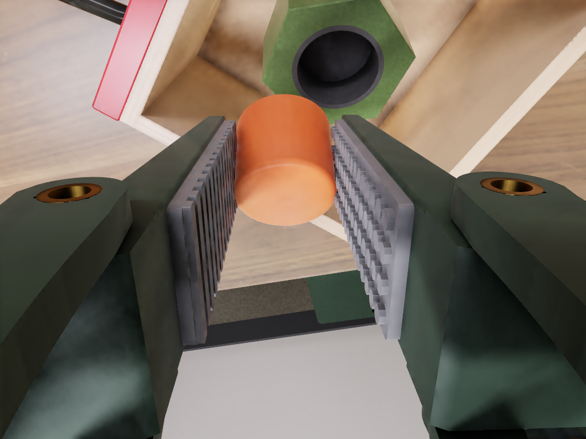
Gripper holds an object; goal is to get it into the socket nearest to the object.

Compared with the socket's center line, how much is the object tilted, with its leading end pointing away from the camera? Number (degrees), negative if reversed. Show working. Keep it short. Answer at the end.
If it were straight, the object would be seen about 39° from end-on
It's seen about 43° from end-on
Its tail end leans 43 - 39 = 4° further from the camera, so its leading end points nearer to the camera
=> -4
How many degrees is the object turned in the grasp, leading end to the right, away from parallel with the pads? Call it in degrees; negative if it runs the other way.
0
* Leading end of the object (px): (283, 131)
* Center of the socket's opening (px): (337, 70)
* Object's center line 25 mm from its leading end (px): (285, 197)
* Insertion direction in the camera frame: [-0.03, -0.77, 0.64]
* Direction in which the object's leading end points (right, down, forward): [-0.03, -0.81, 0.58]
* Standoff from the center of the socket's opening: 32.3 mm
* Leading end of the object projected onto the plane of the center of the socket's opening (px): (282, 71)
